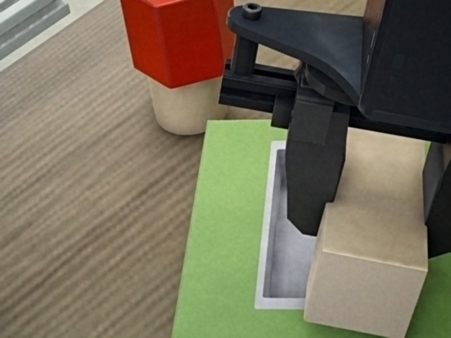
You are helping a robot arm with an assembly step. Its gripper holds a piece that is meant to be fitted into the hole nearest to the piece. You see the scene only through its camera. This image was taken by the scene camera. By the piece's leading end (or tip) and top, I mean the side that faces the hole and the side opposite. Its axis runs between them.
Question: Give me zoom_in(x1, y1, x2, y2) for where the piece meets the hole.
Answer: zoom_in(181, 68, 451, 338)
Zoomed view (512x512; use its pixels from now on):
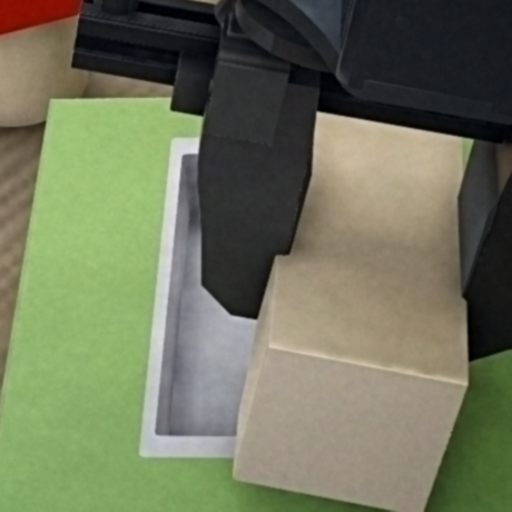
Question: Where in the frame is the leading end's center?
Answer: [333, 362]
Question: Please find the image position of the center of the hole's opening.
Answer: [268, 285]
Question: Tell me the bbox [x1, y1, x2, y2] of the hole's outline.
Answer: [154, 152, 369, 437]
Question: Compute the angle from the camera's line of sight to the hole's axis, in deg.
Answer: 44°
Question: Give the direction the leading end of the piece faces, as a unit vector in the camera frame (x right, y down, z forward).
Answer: [-0.14, 0.78, 0.61]
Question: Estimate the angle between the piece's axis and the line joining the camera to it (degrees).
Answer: 49°
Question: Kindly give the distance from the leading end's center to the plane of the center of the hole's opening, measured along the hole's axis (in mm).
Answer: 10 mm
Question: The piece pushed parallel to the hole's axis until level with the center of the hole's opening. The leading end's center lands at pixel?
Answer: [335, 401]
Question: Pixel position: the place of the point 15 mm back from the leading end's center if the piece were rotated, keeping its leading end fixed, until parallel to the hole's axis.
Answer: [331, 299]
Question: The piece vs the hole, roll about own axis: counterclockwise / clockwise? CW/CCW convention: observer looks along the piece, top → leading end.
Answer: Clockwise
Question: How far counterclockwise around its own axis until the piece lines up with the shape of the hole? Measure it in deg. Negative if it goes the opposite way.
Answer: 2
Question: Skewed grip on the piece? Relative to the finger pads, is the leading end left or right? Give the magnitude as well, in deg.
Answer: Left, 1°
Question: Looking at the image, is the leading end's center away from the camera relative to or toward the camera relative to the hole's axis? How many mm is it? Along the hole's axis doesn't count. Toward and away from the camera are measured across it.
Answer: Toward, 27 mm
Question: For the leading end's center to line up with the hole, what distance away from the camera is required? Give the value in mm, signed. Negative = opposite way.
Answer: 27
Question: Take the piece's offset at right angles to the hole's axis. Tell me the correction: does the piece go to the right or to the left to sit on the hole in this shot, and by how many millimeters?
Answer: To the left, 10 millimeters
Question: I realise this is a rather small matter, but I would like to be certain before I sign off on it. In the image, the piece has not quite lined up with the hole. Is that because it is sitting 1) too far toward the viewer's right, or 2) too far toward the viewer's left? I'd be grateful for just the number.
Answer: 1
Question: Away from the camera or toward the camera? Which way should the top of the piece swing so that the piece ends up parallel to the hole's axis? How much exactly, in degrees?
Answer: Toward, 6°
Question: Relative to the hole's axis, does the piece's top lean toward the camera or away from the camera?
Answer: Away
